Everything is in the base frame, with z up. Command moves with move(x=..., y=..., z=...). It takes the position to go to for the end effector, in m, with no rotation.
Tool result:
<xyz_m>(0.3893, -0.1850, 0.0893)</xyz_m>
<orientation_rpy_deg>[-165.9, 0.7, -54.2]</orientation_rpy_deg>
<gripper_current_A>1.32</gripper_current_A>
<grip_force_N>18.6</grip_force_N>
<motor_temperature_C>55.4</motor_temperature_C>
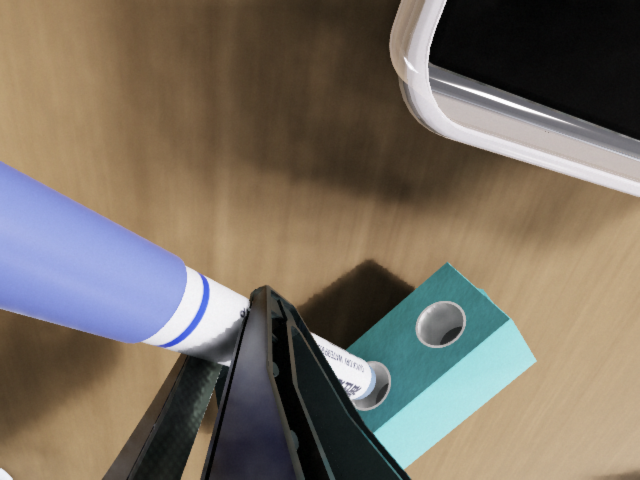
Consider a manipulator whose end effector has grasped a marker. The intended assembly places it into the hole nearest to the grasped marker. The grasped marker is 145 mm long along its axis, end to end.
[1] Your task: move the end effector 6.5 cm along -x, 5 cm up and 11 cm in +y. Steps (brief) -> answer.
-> Now at (0.3893, -0.1850, 0.0893)
Move by (-0.0650, 0.1100, 0.0500)
x: 0.3893 - 0.0650 = 0.3243
y: -0.1850 + 0.1100 = -0.0750
z: 0.0893 + 0.0500 = 0.1393
Answer: move(x=0.3243, y=-0.0750, z=0.1393)
